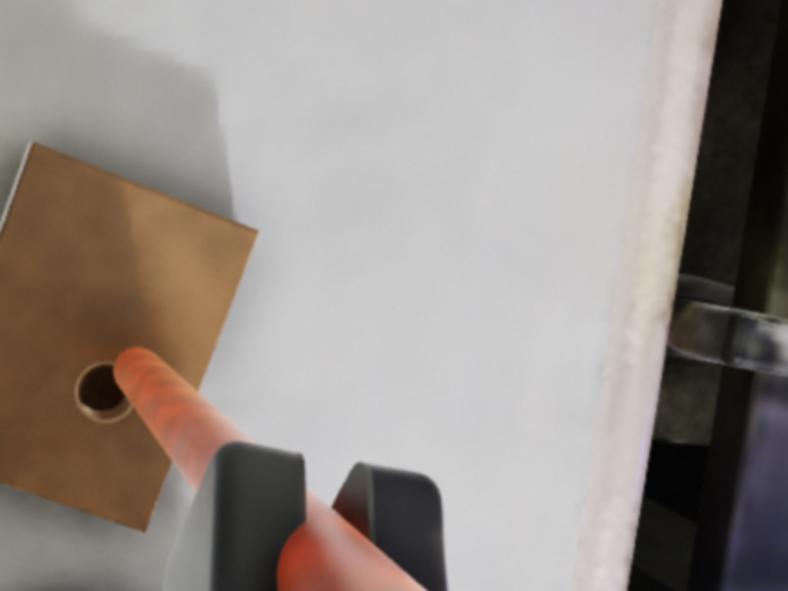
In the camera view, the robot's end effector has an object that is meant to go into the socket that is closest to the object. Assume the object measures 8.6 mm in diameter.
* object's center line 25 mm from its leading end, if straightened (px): (151, 388)

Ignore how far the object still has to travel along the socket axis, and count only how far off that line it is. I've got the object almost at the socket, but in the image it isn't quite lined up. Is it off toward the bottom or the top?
top

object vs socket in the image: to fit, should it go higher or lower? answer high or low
low

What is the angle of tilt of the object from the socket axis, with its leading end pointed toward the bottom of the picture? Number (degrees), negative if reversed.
1

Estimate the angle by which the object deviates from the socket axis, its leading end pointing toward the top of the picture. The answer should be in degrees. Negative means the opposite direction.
-1
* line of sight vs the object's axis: 7°
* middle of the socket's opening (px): (106, 392)

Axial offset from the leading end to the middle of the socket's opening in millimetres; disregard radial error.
Can't tell exactly when looking along the axis: about 3 to 35 mm. A look from the side would settle it.

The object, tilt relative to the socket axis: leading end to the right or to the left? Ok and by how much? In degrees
right, 1°
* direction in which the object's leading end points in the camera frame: [-0.17, -0.17, 0.97]
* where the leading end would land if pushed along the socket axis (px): (133, 365)
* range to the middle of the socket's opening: 30.3 cm
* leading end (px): (137, 370)
